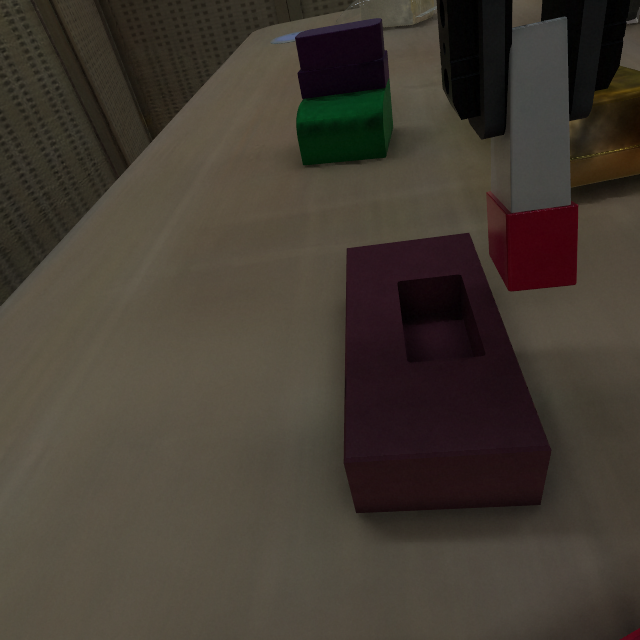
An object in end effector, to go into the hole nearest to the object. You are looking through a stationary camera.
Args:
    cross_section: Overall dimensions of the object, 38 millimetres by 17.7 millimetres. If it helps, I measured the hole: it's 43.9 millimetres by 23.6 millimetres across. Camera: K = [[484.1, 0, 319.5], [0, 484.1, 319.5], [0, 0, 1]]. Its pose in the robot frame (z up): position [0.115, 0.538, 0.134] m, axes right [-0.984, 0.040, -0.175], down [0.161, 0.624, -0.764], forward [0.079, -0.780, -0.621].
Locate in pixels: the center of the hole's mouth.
(436,314)
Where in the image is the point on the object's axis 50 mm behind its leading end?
(524,93)
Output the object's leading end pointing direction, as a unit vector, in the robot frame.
[0.00, 0.29, -0.96]
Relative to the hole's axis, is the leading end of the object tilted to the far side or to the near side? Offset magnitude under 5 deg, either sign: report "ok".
Near side
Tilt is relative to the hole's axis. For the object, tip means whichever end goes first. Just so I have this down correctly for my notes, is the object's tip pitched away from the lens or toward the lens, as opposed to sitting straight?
Toward
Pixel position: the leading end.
(527,268)
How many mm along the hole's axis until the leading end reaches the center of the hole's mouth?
15.8 mm
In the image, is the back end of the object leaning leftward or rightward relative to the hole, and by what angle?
Leftward, 5°
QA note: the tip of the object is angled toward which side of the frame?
Right
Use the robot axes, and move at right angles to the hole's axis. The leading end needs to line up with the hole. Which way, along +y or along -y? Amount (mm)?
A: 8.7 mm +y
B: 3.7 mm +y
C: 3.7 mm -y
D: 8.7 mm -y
C
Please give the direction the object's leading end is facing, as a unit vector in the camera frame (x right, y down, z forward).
[0.17, 0.91, 0.37]
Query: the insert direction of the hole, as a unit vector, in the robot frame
[0.00, 0.00, -1.00]
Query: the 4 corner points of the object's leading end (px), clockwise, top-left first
(488,254), (543,248), (577,285), (508,292)
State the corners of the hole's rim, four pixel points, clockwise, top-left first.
(397,281), (460,274), (486,355), (407,362)
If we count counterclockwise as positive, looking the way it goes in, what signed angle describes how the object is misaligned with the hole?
-4°
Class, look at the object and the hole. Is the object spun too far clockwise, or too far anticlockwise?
clockwise
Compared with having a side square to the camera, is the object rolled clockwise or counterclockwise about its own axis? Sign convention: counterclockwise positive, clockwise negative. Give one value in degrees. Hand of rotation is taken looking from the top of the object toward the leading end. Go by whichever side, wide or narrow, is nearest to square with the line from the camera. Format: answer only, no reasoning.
11
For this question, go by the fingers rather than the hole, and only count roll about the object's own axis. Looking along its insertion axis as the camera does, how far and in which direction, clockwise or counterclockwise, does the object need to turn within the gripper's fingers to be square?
It needs to turn 6° counterclockwise in the fingers.
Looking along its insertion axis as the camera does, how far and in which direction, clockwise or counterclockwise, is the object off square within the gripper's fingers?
It's 6° clockwise off square in the fingers.
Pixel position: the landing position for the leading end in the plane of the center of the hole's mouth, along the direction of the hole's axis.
(523,307)
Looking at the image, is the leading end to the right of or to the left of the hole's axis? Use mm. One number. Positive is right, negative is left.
27.5
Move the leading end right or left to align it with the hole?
Left
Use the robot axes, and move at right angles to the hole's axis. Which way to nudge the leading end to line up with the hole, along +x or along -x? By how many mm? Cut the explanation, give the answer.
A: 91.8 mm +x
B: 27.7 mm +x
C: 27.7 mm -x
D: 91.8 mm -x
B
